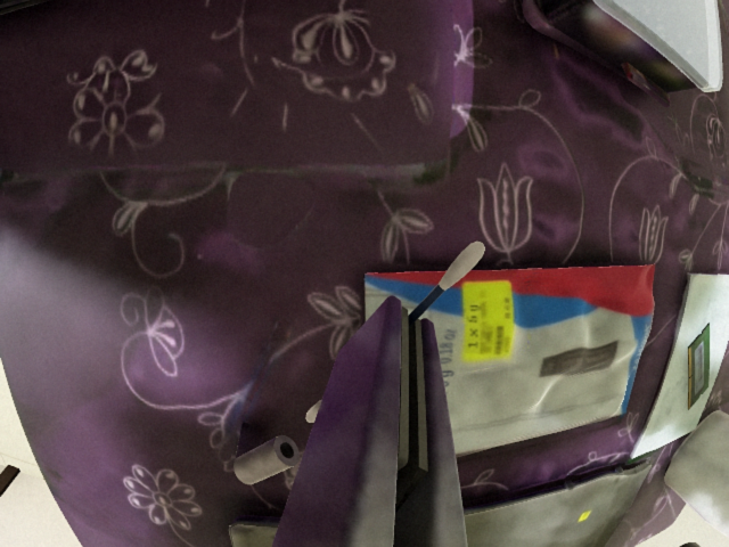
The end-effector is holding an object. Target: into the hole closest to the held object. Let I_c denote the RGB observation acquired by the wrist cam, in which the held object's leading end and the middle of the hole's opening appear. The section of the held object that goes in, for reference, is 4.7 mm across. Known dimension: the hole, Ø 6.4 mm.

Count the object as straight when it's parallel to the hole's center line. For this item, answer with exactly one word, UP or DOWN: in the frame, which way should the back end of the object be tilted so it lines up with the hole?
DOWN

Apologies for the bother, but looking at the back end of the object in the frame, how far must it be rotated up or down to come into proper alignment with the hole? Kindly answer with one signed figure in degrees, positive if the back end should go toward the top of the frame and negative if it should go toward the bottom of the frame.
-9°

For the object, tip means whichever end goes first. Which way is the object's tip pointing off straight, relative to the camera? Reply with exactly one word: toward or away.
away

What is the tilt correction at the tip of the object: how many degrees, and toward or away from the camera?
11° toward the camera

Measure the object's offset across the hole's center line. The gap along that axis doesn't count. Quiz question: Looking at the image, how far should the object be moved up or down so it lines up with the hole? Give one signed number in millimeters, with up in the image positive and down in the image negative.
-5.9 mm

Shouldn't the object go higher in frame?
No
